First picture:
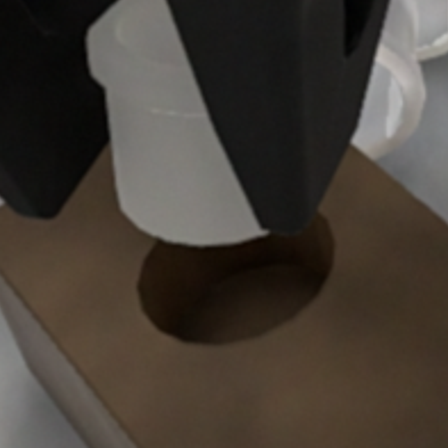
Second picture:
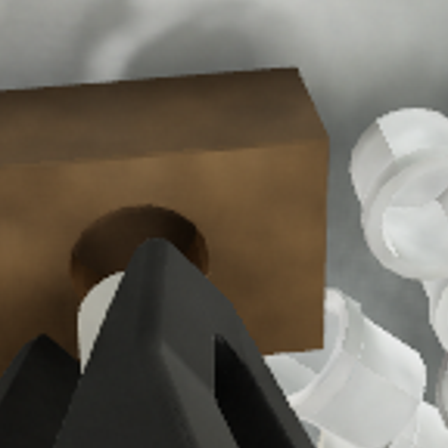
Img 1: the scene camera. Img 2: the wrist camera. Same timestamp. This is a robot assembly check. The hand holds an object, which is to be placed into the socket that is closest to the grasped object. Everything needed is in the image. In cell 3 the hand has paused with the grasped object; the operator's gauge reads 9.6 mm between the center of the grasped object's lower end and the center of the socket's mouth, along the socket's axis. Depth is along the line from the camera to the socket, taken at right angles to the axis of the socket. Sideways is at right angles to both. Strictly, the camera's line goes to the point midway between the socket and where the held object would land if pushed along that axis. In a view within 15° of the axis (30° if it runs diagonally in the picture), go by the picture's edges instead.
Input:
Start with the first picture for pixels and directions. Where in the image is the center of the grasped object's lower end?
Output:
(217, 188)
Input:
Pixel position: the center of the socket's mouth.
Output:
(236, 264)
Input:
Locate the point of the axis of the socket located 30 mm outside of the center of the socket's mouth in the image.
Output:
(153, 5)
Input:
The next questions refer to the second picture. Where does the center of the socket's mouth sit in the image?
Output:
(139, 265)
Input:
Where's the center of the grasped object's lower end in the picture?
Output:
(145, 310)
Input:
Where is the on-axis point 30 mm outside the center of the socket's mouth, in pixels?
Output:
(166, 413)
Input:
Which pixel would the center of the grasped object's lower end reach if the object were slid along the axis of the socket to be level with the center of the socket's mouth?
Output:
(137, 267)
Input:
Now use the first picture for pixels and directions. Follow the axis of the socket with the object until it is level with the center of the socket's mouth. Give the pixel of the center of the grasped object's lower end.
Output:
(241, 263)
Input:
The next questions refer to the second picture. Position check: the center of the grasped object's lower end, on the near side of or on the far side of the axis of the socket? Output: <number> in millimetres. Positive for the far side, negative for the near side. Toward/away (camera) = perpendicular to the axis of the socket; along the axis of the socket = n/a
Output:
0
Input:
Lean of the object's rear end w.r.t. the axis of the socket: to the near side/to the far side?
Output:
Far side
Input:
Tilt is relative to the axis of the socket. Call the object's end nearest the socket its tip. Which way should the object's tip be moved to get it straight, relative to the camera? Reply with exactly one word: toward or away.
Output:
away
